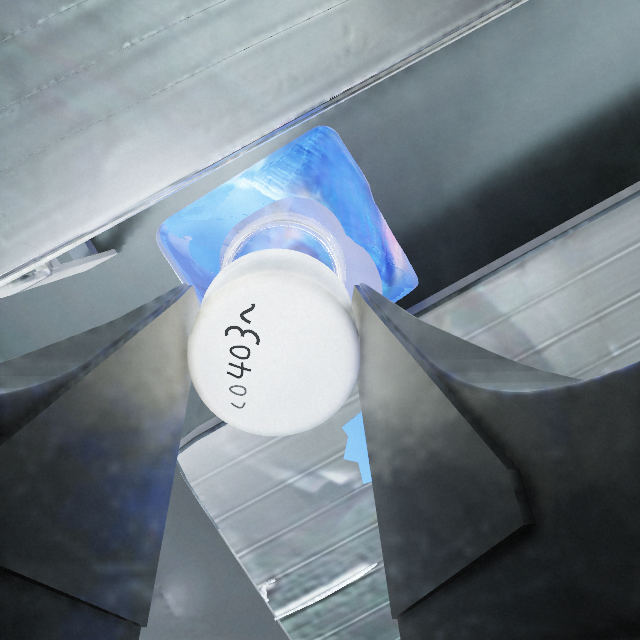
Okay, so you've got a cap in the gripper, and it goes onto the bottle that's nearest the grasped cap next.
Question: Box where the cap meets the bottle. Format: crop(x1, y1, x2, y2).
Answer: crop(120, 170, 410, 460)
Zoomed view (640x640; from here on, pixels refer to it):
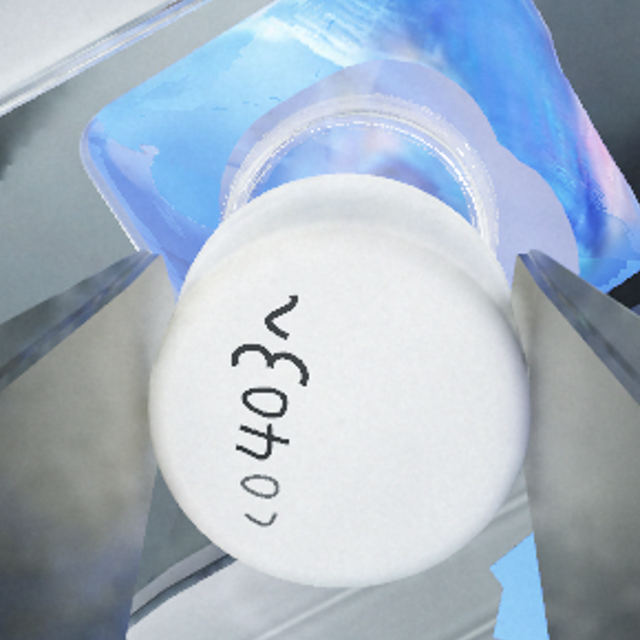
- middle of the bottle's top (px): x=354, y=252
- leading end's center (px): x=348, y=341
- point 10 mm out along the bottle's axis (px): x=353, y=264
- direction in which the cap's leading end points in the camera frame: [-0.05, -0.30, 0.95]
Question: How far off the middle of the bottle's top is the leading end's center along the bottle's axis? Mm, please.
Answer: Can't tell exactly when looking along the axis: roughly 4 to 19 mm. A look from the side would help.
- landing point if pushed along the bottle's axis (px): x=348, y=330
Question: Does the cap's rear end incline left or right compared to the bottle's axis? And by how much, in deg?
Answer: left, 1°
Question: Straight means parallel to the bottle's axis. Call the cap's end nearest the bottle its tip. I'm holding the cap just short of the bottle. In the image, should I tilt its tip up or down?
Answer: Down
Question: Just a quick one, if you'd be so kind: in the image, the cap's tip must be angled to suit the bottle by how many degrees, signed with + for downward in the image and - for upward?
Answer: +6°
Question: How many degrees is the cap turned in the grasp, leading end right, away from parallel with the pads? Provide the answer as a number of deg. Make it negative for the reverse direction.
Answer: 0
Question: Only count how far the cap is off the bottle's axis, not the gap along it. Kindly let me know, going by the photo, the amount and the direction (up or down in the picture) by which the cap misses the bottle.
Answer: Down, 9.9 mm
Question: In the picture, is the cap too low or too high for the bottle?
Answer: It's too low in the picture.
